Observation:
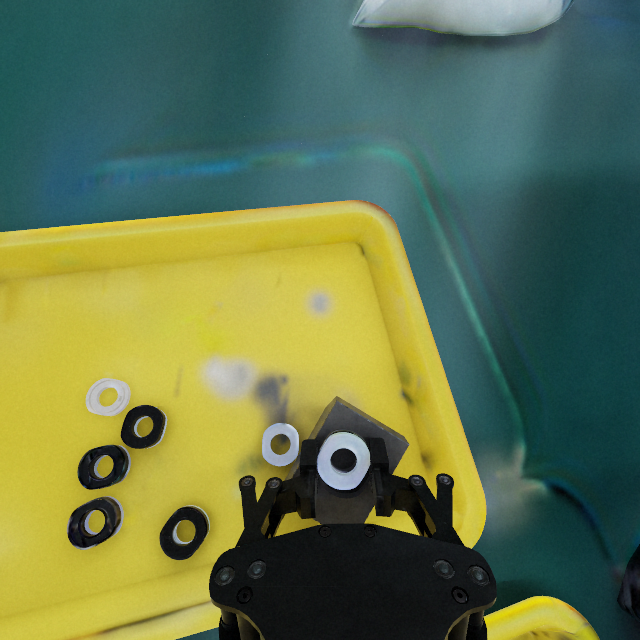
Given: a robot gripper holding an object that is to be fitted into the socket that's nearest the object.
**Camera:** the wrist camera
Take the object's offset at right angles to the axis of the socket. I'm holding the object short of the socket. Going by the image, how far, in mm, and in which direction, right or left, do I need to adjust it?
0.9 mm, right

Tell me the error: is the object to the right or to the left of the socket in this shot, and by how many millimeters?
To the left, 0.9 millimeters

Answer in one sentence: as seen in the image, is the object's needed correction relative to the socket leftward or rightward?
Its needed correction is rightward.

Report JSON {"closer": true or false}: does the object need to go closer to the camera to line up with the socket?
{"closer": false}

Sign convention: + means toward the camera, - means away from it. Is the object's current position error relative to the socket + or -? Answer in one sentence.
The error is +.

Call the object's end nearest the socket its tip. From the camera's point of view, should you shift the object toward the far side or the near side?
The far side
